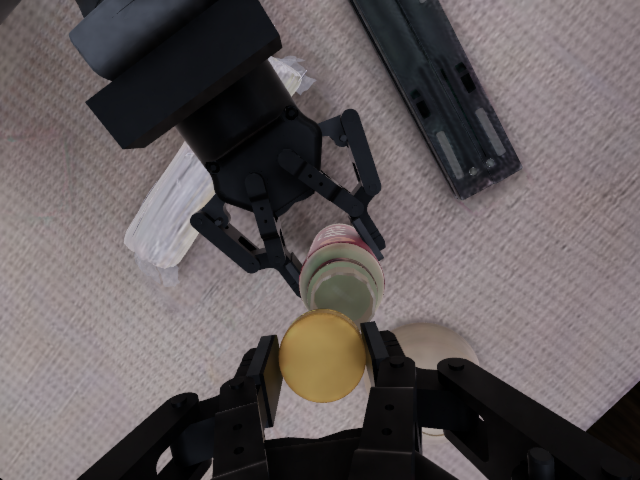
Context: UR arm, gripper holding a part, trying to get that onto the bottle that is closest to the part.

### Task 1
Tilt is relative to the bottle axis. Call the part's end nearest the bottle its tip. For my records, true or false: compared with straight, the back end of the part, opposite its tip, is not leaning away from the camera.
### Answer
True
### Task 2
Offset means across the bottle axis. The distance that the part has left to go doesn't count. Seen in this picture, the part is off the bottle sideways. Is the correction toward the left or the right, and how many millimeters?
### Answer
Toward the right, 9.6 mm
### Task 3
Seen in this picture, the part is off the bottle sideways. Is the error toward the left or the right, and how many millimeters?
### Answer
Toward the left, 9.6 mm
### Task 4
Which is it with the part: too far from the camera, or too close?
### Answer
Too far from the camera, 19.3 mm.
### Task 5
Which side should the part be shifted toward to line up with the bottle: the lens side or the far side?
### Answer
the lens side
